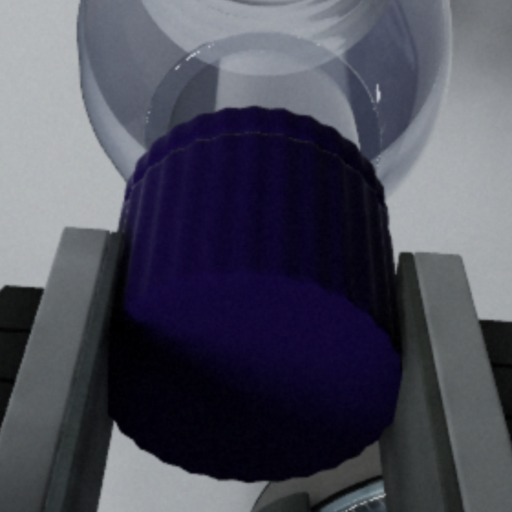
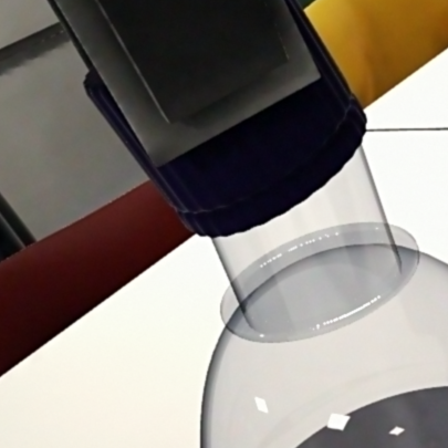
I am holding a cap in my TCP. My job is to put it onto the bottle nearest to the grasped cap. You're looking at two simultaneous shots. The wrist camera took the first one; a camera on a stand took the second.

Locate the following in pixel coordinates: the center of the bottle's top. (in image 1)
(261, 145)
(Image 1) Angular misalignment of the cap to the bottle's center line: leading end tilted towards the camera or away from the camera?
Towards
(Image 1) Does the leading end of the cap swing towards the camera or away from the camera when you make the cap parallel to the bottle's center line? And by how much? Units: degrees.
Away, 12.6°
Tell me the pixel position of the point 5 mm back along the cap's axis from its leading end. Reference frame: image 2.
(259, 142)
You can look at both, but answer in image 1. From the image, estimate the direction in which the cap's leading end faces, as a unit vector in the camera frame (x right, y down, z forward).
[0.04, -0.51, 0.86]
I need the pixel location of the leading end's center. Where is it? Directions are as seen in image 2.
(278, 170)
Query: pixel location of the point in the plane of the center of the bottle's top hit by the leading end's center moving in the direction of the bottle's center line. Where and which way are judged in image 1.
(256, 144)
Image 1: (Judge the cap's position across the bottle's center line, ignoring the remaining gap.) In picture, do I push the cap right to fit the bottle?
Yes
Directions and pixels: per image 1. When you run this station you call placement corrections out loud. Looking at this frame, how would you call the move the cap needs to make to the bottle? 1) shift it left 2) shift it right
2
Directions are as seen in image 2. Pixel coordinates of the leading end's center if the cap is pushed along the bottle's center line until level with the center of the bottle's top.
(316, 271)
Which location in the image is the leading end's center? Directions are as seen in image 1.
(254, 209)
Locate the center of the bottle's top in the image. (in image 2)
(317, 273)
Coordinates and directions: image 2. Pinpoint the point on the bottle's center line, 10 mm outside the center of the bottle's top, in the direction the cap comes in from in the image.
(295, 215)
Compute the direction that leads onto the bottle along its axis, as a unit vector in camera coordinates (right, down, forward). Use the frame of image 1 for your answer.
[0.04, -0.31, 0.95]
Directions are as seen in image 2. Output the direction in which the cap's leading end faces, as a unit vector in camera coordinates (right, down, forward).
[0.46, 0.75, 0.48]
